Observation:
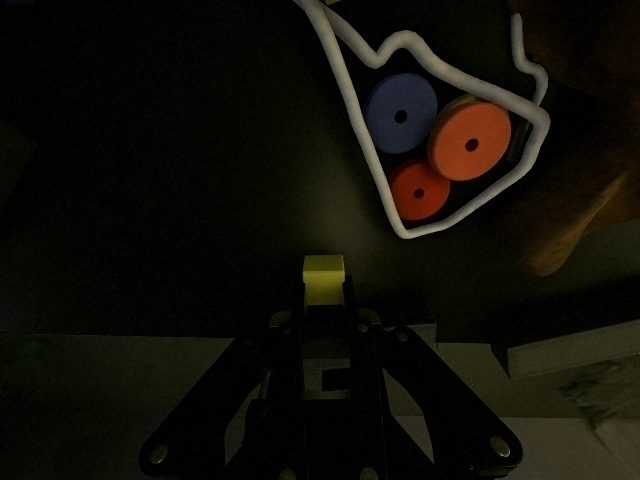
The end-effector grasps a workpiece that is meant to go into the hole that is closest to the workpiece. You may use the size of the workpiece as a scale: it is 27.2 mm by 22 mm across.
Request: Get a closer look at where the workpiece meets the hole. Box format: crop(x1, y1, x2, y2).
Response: crop(250, 250, 360, 360)
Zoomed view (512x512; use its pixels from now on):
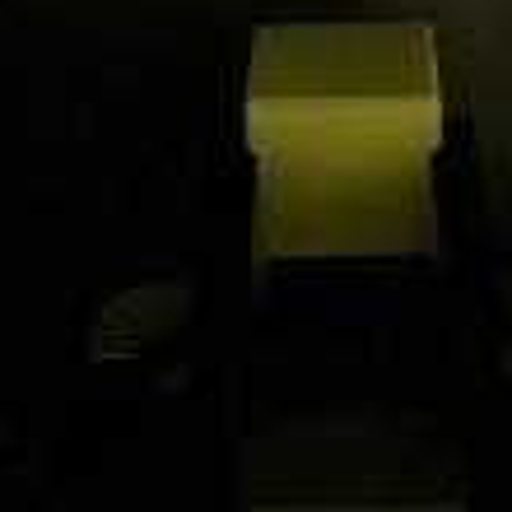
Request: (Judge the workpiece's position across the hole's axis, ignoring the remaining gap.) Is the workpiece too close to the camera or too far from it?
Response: Too far
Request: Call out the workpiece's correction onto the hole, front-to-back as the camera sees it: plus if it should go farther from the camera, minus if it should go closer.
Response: -8.0 mm
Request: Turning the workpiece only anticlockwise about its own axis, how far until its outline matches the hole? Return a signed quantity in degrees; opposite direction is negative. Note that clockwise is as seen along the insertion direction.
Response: 0
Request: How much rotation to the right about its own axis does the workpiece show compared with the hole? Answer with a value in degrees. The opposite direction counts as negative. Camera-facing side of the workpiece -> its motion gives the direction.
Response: 0
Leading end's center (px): (348, 211)
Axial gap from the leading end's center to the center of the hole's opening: 6.7 mm
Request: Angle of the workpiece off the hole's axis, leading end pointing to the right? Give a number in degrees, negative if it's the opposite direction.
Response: 0
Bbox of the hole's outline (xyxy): [237, 224, 432, 344]
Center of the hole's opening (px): (335, 281)
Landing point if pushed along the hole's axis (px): (349, 241)
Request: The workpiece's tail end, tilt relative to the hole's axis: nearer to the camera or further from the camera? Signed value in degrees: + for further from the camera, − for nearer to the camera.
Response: 6
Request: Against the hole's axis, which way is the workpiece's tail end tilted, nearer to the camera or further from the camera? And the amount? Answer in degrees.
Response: Further, 6°
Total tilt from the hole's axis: 6°
